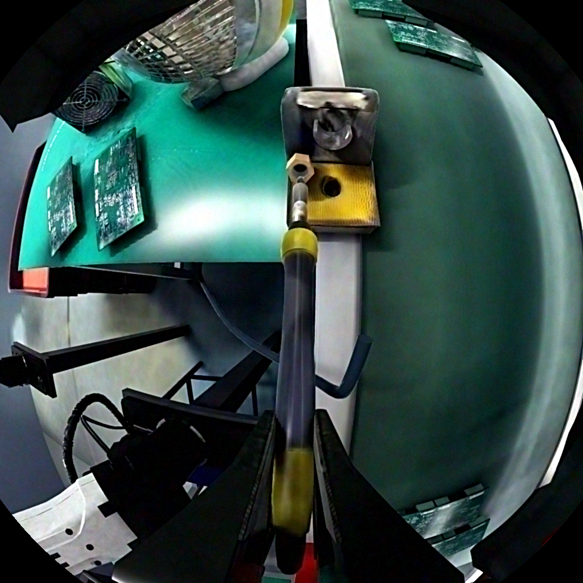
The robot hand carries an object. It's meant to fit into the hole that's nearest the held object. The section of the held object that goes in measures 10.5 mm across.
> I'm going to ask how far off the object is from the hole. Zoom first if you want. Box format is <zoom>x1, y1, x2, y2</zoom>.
<zoom>250, 140, 350, 240</zoom>
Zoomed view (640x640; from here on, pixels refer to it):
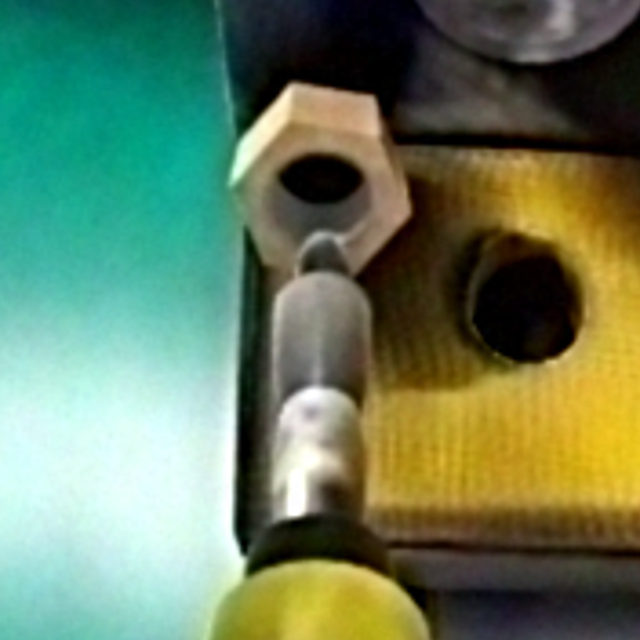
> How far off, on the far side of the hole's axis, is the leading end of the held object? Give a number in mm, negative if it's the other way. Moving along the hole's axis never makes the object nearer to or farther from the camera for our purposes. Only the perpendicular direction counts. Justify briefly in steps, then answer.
Leading end at (323, 237), hole at (320, 200)
Gap along the axis ≈ 7.6 mm
Pushed straight in, it lands at (323, 220)
Its miss has a component of 19.6 px away from the camera
Scale that way ≈ 7.55 px/mm
Offset = 19.6 / 7.55 = 2.6 mm
Final answer: 2.6
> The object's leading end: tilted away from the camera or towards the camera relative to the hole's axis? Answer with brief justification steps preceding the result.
If it were straight, the object would be seen about 17° from end-on
It's seen about 31° from end-on
Its back end leans 31 - 17 = 14° away from the camera, so its leading end points towards the camera
Final answer: Towards
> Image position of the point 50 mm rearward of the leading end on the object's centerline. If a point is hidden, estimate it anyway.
(319, 500)
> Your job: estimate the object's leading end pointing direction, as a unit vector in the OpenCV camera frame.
[0.03, -0.84, 0.54]
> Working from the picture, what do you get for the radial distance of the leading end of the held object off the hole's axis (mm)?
2.6 mm
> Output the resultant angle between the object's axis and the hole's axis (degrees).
14°
